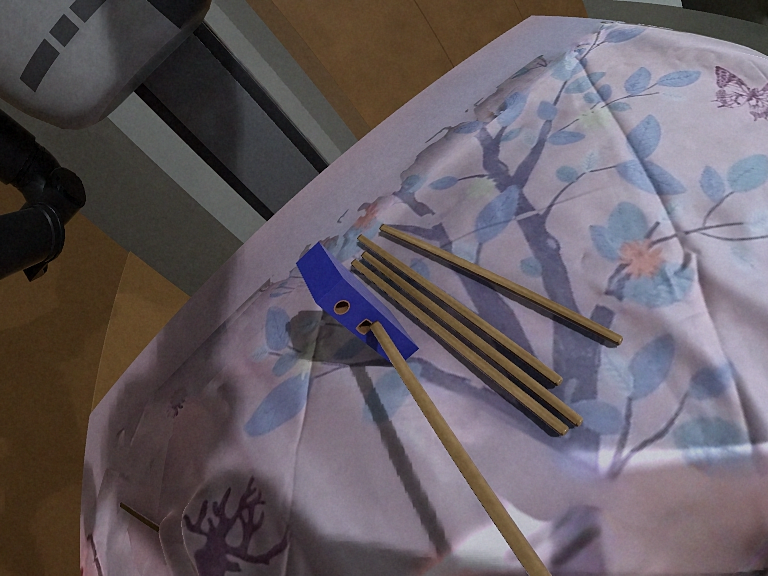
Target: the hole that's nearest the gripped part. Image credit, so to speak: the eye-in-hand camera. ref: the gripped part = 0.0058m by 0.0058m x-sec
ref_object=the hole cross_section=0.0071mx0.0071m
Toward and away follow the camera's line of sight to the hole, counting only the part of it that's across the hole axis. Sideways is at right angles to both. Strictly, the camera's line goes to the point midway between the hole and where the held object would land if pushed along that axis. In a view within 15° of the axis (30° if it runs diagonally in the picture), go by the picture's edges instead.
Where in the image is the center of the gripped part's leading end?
(374, 325)
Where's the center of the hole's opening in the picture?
(365, 326)
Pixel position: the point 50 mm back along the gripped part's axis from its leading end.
(414, 387)
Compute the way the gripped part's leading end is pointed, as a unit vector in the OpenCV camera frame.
[-0.36, -0.47, 0.81]
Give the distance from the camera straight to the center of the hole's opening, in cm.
21.0 cm
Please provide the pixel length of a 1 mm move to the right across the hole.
1.9
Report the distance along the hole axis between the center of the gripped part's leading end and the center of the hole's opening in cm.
0.3 cm
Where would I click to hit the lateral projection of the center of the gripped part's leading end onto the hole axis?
(366, 329)
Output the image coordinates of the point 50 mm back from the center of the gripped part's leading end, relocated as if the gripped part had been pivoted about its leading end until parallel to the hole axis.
(419, 389)
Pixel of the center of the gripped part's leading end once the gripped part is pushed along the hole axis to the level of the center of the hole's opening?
(373, 322)
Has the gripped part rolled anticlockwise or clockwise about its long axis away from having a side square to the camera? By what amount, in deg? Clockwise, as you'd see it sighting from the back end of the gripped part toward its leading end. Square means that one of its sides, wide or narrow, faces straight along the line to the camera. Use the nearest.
Unclear from this view: probably between 14° clockwise and 16° anticlockwise. A closer look or another angle would help.
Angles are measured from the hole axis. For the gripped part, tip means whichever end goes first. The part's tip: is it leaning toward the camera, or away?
away
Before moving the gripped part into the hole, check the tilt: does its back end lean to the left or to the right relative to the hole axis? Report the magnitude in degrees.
Left, 1°
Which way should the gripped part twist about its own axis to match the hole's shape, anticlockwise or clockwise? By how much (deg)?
Unclear from this view: somewhere between 0° and 30° anticlockwise. I'd look again from closer, or from another side.
